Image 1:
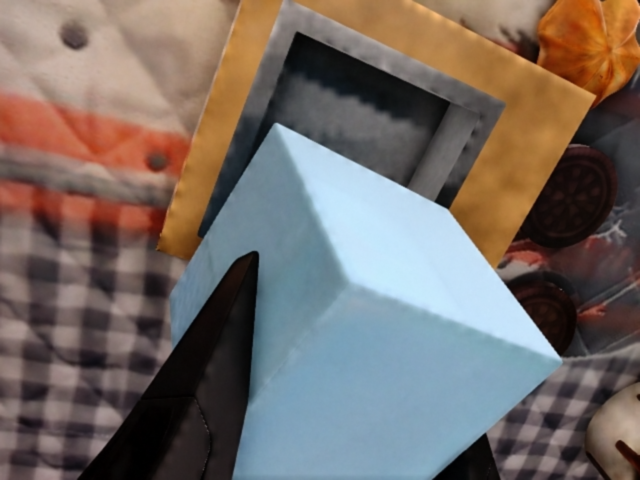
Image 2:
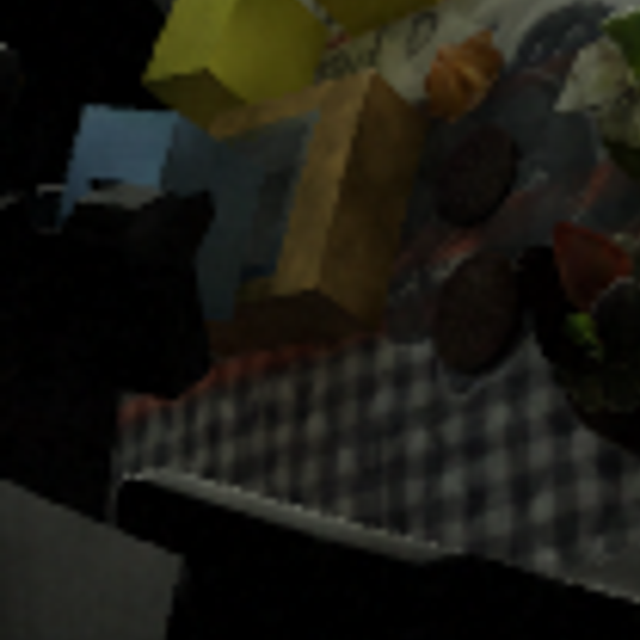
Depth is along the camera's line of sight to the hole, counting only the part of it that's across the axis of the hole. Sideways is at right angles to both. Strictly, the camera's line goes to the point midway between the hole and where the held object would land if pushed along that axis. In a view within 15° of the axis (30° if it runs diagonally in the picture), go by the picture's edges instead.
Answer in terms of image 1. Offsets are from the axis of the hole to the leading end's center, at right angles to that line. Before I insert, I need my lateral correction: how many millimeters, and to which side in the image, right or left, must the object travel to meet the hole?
22.2 mm, right

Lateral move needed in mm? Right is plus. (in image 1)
22.2 mm

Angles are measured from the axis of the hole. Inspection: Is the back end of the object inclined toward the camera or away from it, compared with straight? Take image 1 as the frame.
The back end is inclined 15° away from the camera.

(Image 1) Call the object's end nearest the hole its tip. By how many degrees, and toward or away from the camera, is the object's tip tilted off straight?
15 degrees, toward the camera.

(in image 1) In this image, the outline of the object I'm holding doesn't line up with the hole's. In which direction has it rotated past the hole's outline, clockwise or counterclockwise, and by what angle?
Clockwise, 8°.

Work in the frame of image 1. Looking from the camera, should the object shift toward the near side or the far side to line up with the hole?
Near side

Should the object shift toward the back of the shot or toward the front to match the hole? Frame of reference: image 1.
Toward the front
